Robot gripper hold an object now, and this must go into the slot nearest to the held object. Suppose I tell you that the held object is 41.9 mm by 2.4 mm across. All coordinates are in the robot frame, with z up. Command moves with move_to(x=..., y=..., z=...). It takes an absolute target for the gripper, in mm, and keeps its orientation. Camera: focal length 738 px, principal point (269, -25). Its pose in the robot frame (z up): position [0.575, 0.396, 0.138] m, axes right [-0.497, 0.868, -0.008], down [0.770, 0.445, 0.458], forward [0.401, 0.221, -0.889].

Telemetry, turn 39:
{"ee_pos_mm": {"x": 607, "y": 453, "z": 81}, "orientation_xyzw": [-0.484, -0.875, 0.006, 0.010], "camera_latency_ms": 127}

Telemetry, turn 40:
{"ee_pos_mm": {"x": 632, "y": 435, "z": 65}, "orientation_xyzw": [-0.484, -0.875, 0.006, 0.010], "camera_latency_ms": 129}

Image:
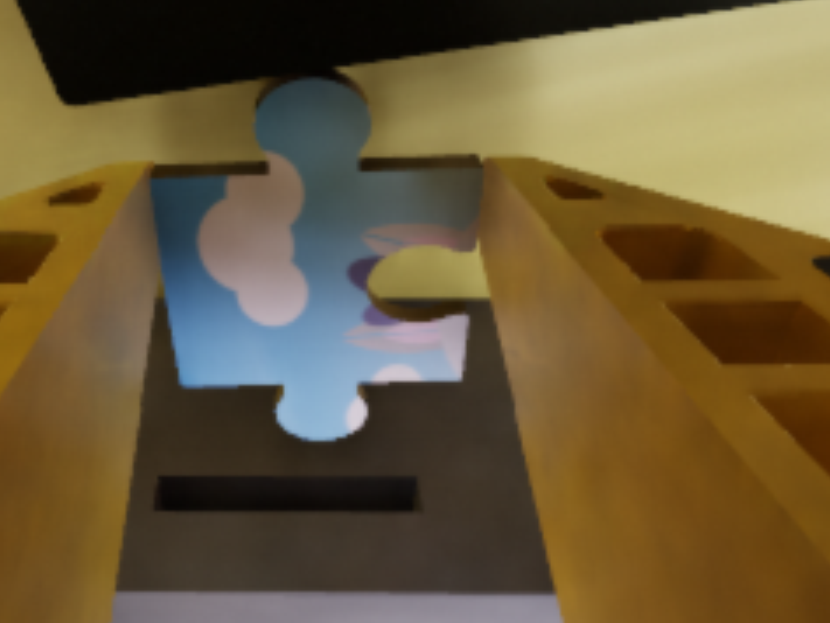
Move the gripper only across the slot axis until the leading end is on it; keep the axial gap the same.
move_to(x=635, y=430, z=65)

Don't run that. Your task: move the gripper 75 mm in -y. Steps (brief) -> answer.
Now at {"x": 632, "y": 435, "z": 65}
Move by {"x": 0, "y": -75, "z": 0}
x: 632 + 0 = 632
y: 435 - 75 = 360
z: 65 + 0 = 65
=> move_to(x=632, y=360, z=65)

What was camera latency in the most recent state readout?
129 ms
